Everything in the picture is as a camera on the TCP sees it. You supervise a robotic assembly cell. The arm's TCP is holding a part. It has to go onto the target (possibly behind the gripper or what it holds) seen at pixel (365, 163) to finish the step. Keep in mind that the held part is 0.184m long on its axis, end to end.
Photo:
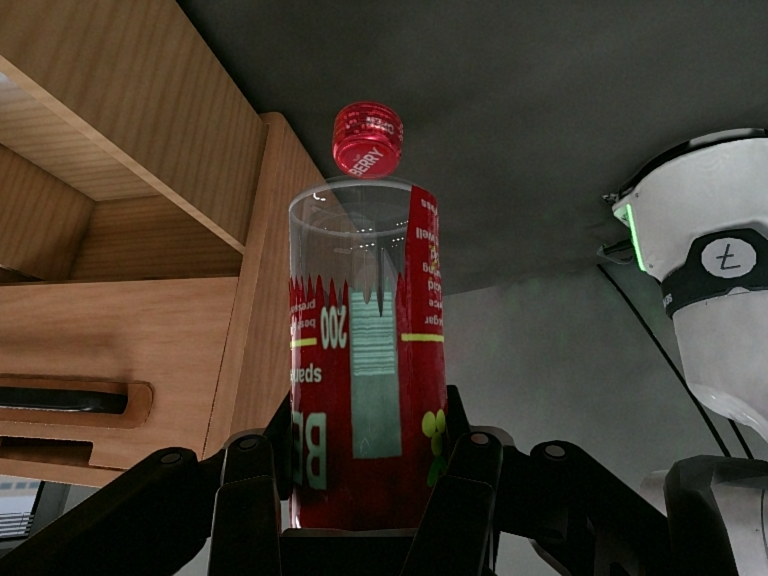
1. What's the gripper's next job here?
Tilt the part's rear end 6 degrees left and 9 degrees towards the camera, pivoting on its leading end. Shift the part 5 mm away from the camera. Then push it straight on.

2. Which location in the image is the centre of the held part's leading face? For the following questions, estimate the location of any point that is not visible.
[363, 201]

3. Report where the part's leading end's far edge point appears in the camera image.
[360, 224]

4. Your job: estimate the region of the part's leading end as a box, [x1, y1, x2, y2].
[294, 170, 430, 224]

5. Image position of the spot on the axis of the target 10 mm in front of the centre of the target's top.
[364, 184]

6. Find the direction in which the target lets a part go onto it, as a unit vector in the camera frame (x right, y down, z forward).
[0.06, -0.94, 0.34]

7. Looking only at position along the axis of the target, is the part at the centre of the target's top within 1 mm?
No

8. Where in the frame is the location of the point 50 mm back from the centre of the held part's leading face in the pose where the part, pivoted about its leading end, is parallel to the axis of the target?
[351, 333]

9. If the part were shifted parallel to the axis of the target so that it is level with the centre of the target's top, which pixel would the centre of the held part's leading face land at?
[367, 155]
